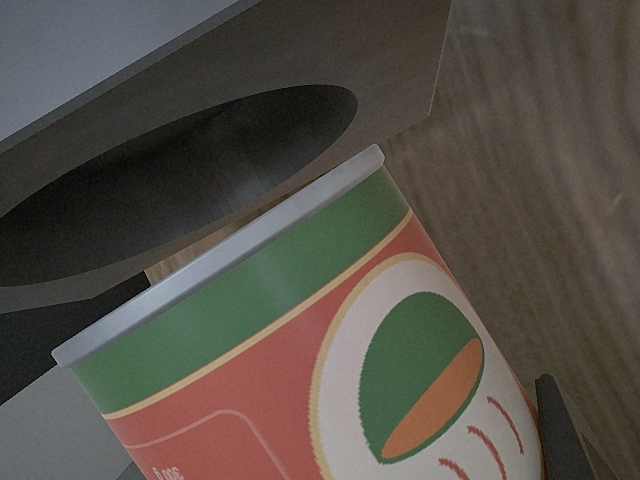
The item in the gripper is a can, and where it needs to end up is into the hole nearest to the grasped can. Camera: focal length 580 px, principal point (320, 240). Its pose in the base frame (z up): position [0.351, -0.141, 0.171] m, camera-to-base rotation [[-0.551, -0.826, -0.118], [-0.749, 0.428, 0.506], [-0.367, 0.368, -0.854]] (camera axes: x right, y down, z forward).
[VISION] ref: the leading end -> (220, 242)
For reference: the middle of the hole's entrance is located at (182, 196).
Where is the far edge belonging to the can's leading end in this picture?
(217, 245)
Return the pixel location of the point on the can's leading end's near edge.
(226, 237)
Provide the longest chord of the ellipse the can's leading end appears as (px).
386
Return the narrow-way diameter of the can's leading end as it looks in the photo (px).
4
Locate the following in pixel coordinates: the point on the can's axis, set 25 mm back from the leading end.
(294, 353)
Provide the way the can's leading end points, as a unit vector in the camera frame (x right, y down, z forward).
[-0.54, -0.84, -0.08]
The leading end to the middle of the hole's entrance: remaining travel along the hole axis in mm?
9 mm
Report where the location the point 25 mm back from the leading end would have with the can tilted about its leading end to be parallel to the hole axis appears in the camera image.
(281, 365)
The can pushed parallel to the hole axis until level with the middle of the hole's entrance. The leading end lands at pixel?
(199, 199)
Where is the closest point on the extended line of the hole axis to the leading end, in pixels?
(205, 242)
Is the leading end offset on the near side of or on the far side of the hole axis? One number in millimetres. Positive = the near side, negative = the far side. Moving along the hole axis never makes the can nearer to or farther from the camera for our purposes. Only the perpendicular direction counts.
-7
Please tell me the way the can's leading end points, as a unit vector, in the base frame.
[1.00, 0.00, -0.04]
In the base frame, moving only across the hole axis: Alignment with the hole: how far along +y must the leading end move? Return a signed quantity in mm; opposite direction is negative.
-3
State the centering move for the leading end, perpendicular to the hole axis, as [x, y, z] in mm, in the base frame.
[1.6, -2.9, 7.1]
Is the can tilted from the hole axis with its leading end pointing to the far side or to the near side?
Near side
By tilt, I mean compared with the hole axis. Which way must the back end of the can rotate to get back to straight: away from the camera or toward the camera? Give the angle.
Toward the camera, 8°
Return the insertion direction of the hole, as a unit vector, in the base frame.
[0.97, 0.00, -0.22]
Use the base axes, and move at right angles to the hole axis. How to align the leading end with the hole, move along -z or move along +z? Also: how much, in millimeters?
7 mm +z
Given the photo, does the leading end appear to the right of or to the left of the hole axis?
Right
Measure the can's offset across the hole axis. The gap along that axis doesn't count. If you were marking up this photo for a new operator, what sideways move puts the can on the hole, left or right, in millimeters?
Left, 2 mm
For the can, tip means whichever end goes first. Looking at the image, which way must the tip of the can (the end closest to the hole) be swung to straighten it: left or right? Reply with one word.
right
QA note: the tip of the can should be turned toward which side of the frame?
Right
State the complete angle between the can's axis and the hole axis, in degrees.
11
